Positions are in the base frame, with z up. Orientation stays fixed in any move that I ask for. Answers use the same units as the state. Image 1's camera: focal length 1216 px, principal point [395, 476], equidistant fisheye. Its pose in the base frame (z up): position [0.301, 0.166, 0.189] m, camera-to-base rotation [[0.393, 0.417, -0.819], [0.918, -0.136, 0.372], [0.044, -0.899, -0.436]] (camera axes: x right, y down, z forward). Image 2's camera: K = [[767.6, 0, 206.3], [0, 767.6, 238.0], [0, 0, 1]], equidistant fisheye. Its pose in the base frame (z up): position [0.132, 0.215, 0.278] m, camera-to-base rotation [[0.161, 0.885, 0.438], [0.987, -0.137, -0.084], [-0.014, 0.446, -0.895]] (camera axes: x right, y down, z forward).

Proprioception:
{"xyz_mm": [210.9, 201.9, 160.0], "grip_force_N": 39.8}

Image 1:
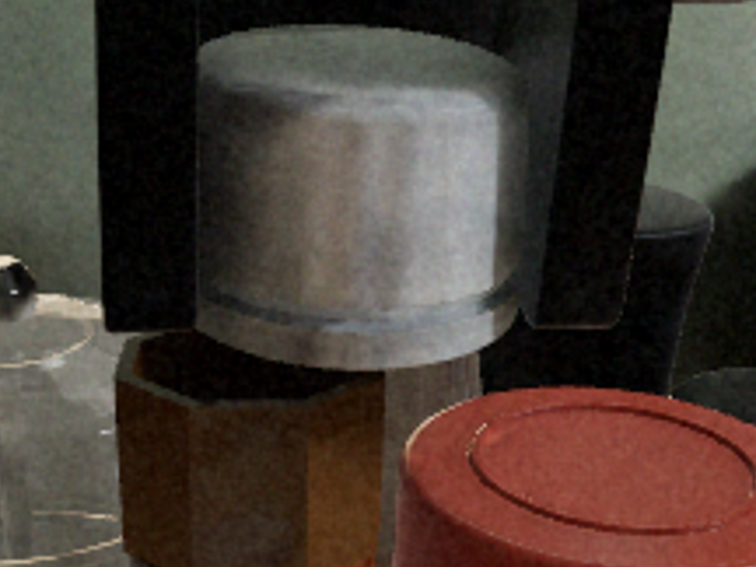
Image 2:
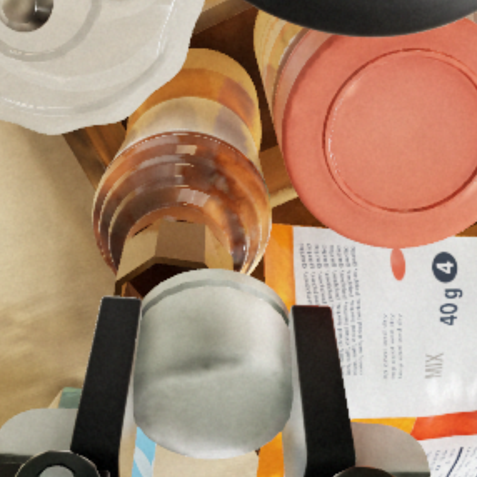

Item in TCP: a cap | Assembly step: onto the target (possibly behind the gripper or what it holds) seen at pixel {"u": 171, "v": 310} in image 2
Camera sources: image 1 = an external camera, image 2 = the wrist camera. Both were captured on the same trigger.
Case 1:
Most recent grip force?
39.8 N

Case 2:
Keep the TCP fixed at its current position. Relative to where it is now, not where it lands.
[0.0, 0.0, 0.0]
